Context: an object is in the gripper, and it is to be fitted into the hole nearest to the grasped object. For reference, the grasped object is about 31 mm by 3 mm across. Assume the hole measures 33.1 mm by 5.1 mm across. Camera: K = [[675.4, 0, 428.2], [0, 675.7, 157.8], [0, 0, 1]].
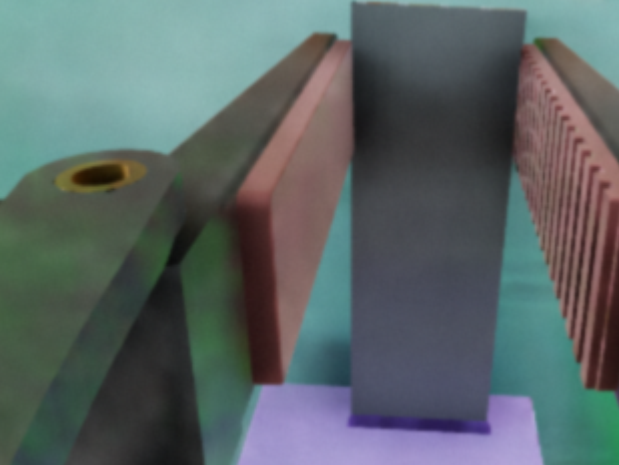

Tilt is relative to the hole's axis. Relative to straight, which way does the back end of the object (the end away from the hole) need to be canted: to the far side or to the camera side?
Camera side
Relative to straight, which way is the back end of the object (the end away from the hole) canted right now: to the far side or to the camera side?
Far side
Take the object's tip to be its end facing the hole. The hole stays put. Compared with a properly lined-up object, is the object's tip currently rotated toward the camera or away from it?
The tip is rotated 2° toward the camera.
